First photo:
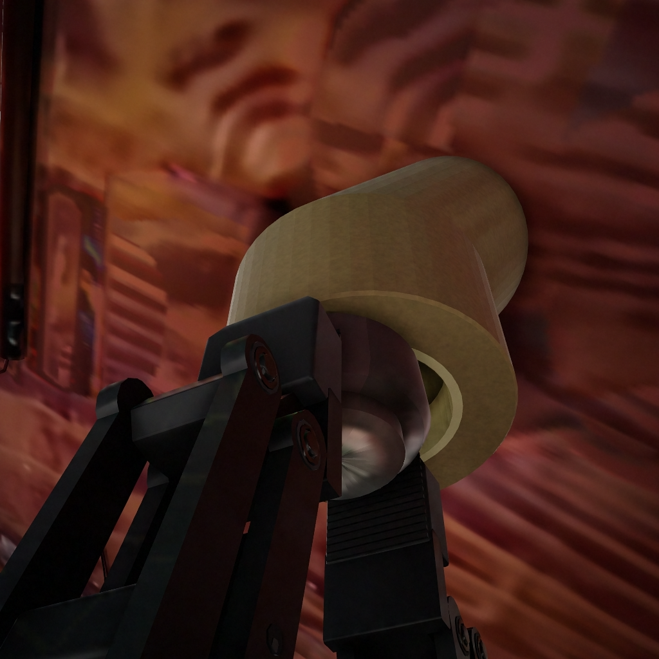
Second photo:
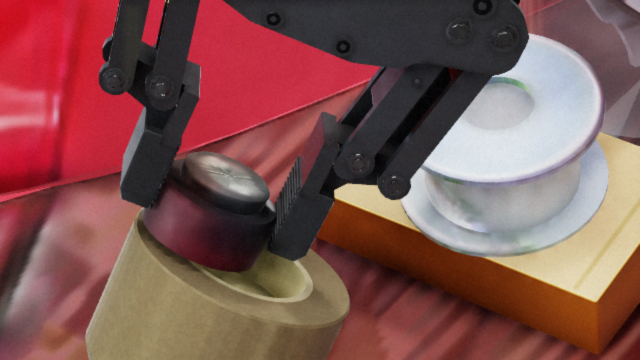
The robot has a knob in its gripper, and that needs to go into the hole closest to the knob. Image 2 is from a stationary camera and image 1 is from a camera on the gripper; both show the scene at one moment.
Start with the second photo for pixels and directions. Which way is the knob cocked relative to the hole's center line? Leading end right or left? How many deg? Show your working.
Leading end at (199, 237)
10 mm back along its center line: (216, 200)
If it were straight, that would be at (215, 200)
The difference has a component of 0.8 px right
At about 4.38 px/mm, that's 0.8 / 4.38 = 0.2 mm
Its tail end leans asin(0.2 / 10) = 1° that way, so its leading end points left
So: Left, 1°

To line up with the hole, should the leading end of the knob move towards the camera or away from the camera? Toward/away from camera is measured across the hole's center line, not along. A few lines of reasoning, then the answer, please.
The second photo: leading end at (199, 237), hole at (243, 260)
The first photo: leading end at (334, 379), hole at (365, 414)
Let g be the gap along the axis, d the offset away from the second photo's camera, and s the offset to the right in the second photo
s ≈ -11.6 mm
In the second photo it looks 0.7 mm out along the axis: 0.92 g + 0.4 d = 0.7
In the first photo it looks -4.9 mm across the axis (right is positive): 0.98 d + 0.21 s = -4.9
Solving: g = 1.9 mm, d = -2.5 mm
So: Away

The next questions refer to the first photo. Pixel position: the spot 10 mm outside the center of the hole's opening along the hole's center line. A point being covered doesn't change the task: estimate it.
(367, 457)

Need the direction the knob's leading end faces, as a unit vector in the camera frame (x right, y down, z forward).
[0.00, -0.65, 0.76]

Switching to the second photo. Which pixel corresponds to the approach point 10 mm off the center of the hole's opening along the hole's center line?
(260, 224)

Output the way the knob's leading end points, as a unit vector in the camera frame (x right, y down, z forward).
[-0.41, 0.84, 0.36]

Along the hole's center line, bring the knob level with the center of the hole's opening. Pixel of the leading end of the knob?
(196, 244)

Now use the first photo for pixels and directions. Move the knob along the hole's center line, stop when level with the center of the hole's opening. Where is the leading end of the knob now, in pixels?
(334, 371)

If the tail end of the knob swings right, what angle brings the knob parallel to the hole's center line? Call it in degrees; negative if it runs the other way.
0

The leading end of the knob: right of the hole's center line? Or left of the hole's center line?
Left

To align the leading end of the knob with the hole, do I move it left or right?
Right
